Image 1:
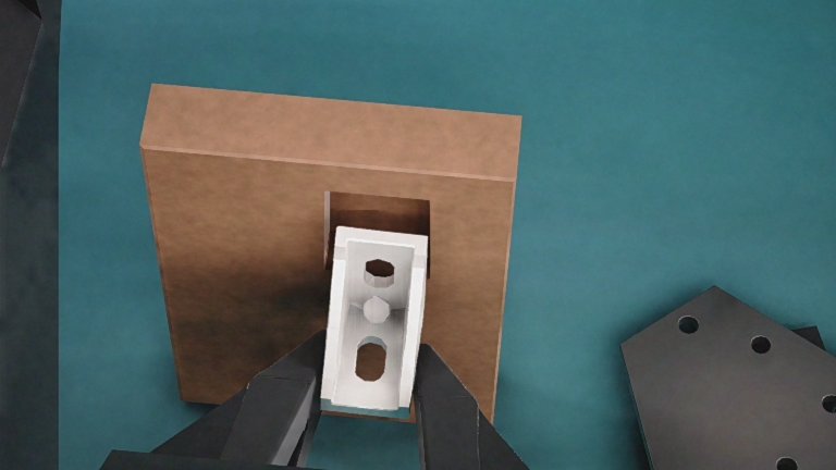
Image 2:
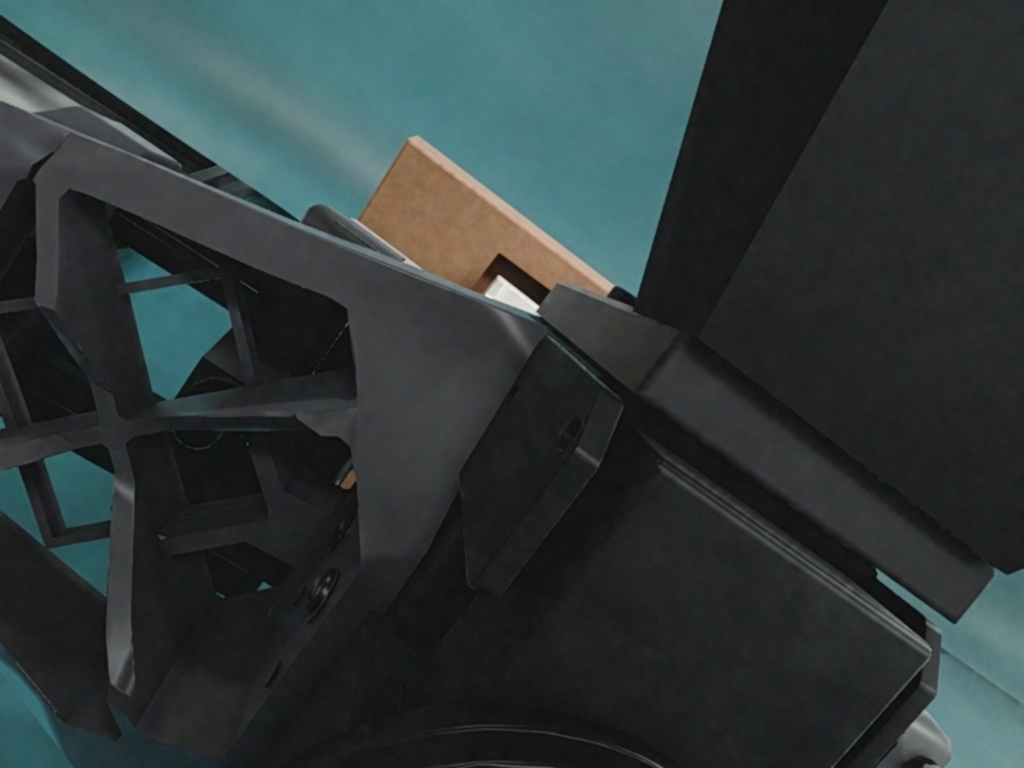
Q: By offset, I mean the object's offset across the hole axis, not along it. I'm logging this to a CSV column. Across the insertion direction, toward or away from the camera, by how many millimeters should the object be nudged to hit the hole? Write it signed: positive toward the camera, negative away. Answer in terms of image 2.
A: 3

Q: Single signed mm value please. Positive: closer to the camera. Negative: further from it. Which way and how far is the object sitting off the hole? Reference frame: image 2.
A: -3

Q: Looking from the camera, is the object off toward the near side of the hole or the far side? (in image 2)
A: Far side

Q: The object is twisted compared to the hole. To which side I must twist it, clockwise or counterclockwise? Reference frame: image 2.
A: Counterclockwise

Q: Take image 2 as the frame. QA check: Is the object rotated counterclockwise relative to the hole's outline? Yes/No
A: No

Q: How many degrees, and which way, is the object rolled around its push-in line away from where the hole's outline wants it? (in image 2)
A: 2° clockwise.
